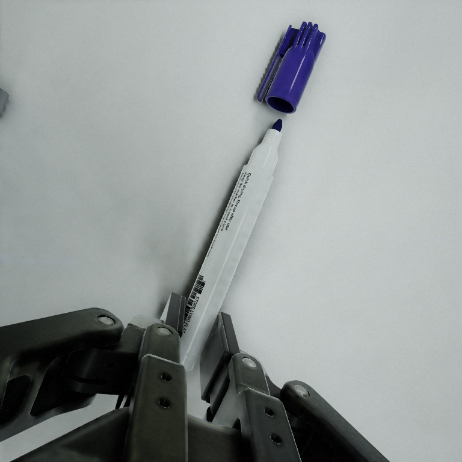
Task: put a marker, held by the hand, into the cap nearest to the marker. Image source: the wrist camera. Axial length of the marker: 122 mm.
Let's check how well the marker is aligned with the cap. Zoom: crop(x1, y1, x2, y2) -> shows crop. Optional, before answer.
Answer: crop(230, 90, 330, 190)
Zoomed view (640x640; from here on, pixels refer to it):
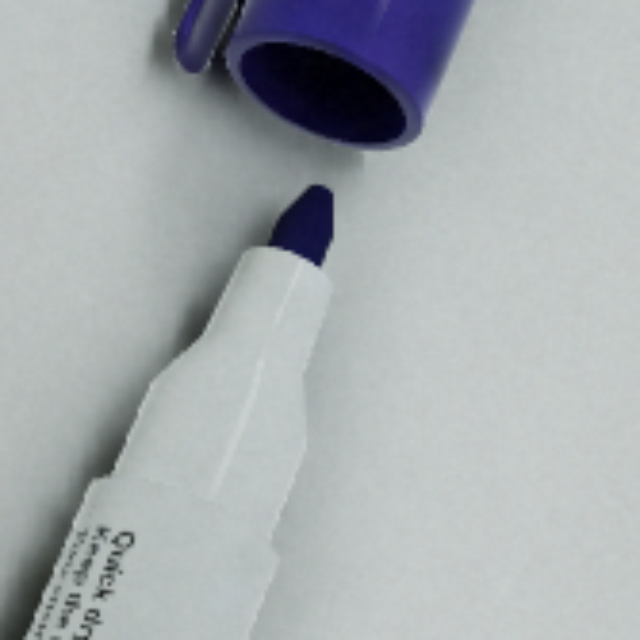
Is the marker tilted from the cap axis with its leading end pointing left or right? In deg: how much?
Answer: 0.6° left
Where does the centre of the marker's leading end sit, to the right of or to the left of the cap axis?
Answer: Right
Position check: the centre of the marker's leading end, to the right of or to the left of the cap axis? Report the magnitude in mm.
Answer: 2.7 mm right
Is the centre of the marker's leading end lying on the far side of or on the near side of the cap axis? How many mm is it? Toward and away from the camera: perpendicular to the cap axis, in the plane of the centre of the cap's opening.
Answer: 3.7 mm to the far side
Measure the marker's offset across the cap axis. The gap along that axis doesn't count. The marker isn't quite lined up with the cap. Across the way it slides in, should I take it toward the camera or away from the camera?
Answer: toward
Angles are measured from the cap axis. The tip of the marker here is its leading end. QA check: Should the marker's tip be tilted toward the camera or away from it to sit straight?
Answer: The tip should be tilted 5.0° toward the camera.
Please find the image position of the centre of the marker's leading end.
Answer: [323, 186]
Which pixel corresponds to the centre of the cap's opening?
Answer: [322, 94]
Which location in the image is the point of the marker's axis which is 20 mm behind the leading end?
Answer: [225, 423]
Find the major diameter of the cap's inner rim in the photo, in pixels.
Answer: 179
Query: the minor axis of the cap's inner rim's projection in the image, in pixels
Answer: 79
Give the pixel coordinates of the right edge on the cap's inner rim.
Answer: [405, 130]
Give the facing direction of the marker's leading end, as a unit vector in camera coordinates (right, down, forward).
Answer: [0.38, -0.92, 0.13]
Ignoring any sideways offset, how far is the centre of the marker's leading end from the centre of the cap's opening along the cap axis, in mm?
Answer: 4.7 mm
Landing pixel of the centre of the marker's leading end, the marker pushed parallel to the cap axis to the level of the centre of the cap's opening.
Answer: [347, 129]
